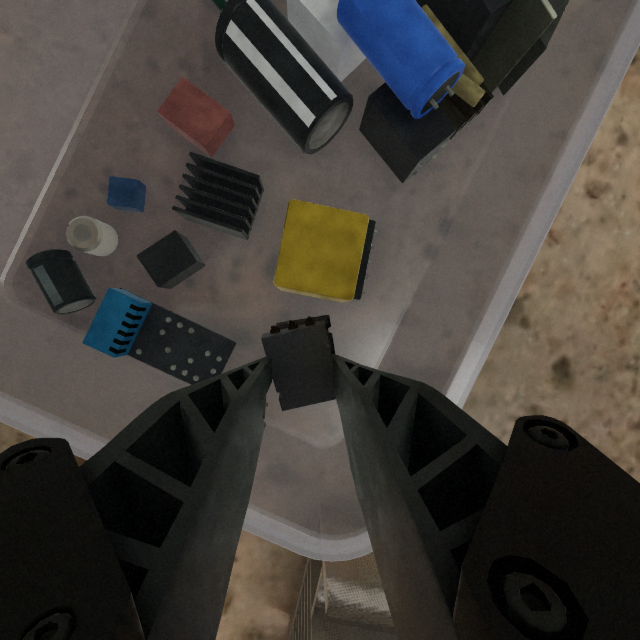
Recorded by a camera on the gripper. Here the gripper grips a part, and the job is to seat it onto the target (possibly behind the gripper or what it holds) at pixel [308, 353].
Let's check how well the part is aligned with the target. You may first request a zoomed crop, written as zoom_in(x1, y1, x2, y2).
zoom_in(230, 280, 380, 430)
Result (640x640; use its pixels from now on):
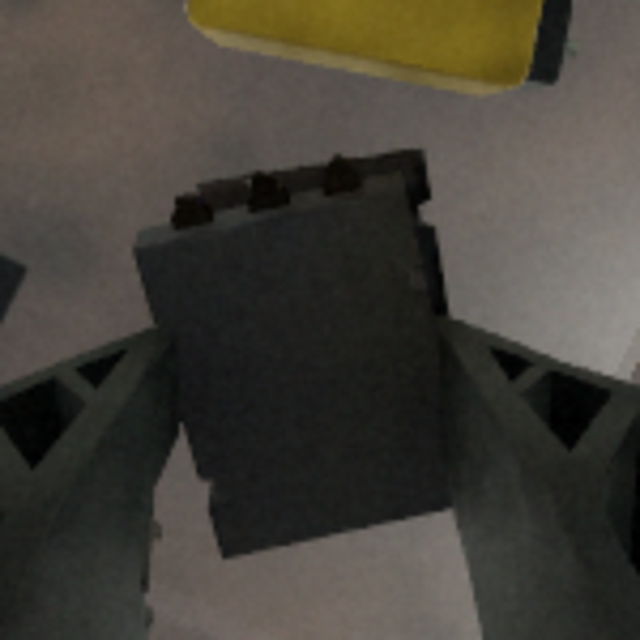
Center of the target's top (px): (333, 313)
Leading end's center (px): (310, 354)
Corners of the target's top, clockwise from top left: (193, 181), (425, 145), (471, 444), (241, 481)
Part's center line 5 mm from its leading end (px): (310, 383)
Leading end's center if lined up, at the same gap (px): (334, 334)
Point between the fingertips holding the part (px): (307, 345)
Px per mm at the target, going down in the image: 11.8
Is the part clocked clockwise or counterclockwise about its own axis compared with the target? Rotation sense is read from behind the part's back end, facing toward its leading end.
Counterclockwise
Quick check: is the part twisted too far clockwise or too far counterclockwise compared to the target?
counterclockwise
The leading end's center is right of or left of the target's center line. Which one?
Left
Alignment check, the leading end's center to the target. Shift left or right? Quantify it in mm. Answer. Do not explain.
2 mm right
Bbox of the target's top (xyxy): [193, 145, 471, 481]
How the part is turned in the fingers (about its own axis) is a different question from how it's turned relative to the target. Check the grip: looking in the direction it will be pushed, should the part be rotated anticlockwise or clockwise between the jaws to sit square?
It should be rotated clockwise between the jaws.
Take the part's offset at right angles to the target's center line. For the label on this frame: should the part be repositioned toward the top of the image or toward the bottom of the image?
Top
